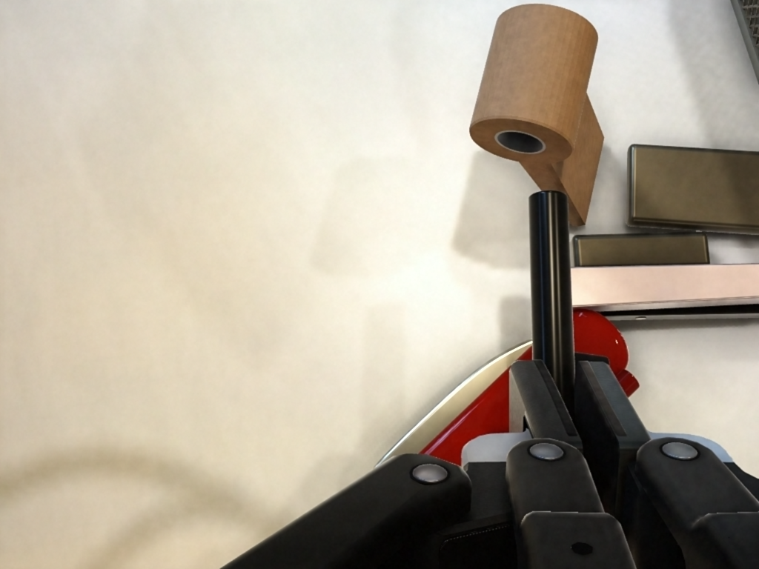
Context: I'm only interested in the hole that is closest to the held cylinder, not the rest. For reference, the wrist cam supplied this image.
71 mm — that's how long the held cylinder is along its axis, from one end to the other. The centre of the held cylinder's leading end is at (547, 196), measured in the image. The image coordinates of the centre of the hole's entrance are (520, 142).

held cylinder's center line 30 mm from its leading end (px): (552, 329)
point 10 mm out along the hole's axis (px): (510, 183)
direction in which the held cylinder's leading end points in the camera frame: [0.02, -0.97, 0.23]
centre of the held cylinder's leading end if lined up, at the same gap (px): (509, 185)

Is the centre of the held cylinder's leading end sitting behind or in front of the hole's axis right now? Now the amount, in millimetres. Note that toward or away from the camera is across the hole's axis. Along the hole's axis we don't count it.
behind, 1.6 mm

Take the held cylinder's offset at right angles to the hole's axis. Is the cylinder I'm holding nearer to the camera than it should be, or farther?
It's farther than it should be.

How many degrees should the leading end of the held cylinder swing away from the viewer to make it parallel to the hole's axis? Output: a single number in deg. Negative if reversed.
0

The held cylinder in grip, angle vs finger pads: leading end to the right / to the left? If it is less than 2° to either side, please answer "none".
none

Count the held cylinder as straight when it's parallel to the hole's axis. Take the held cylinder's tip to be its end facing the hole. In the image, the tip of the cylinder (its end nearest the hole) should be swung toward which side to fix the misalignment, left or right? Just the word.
right

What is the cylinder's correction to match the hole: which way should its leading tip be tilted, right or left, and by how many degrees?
Right, 14 degrees
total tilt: 14°
